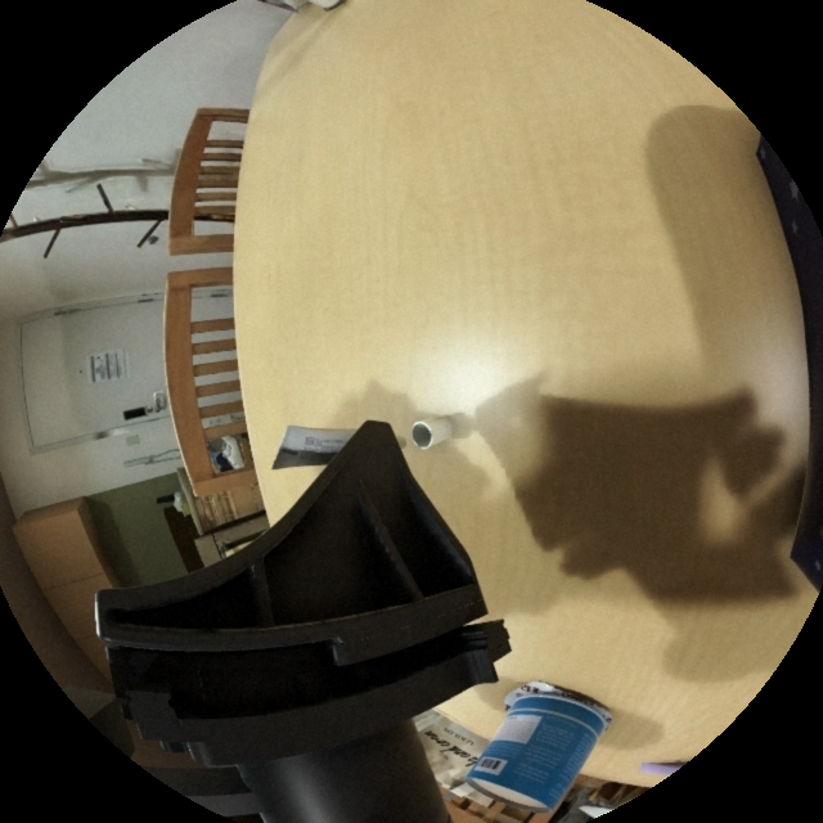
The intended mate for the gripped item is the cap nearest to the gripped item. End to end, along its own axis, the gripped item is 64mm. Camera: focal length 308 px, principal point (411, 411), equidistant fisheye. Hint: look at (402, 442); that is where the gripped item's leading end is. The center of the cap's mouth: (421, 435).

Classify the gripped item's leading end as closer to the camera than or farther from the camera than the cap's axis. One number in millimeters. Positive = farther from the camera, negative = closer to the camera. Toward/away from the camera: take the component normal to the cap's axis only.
0.5
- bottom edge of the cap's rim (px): (425, 446)
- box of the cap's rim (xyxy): [412, 423, 431, 447]
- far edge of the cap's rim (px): (413, 438)
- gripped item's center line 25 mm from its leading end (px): (361, 445)
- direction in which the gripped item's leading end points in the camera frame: [0.69, 0.02, 0.72]
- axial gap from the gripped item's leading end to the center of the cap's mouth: 14.4 mm
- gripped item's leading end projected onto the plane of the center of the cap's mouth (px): (421, 435)
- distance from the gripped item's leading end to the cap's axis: 0.5 mm
